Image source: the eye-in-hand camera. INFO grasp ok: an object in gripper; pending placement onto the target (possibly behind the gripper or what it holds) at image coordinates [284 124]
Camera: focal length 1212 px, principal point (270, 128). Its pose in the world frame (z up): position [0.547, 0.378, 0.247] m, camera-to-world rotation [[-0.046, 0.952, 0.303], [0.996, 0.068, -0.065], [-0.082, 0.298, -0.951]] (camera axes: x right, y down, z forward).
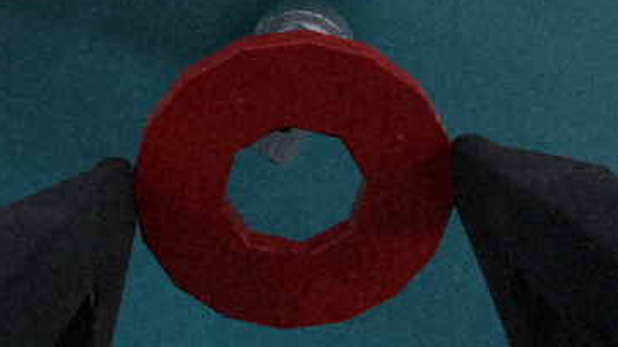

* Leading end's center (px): (293, 177)
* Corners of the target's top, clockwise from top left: (284, 79), (325, 103), (283, 168), (243, 144)
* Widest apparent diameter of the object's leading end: 316 px
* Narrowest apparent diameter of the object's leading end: 279 px
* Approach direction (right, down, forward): [0.08, -0.30, 0.95]
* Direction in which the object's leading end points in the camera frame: [-0.02, -0.41, 0.91]
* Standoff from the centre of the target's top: 32.9 mm
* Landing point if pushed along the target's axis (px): (306, 110)
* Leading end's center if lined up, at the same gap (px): (267, 194)

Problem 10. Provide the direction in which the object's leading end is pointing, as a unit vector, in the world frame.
[-0.11, -0.11, -0.99]

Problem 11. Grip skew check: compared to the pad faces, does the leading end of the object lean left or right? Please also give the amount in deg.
Left, 1°

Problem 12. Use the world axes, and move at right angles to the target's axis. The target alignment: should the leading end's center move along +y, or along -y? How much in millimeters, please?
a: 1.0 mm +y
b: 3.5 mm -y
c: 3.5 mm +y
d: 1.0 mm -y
b

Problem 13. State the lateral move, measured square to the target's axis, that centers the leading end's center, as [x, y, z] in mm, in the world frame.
[2.7, -3.5, 0.0]

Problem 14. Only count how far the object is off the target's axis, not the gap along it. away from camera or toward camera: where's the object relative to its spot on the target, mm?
toward camera, 3.2 mm

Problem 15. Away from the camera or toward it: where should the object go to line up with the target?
Away from it

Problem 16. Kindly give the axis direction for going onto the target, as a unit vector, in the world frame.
[0.00, 0.00, -1.00]

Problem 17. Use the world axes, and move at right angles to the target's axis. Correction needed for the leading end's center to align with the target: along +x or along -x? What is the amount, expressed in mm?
+x, 2.7 mm

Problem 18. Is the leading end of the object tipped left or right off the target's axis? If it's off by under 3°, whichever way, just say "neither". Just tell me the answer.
Left

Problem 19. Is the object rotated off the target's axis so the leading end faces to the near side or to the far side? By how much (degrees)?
Near side, 5°

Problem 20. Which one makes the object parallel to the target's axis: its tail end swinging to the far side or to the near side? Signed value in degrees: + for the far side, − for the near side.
-5
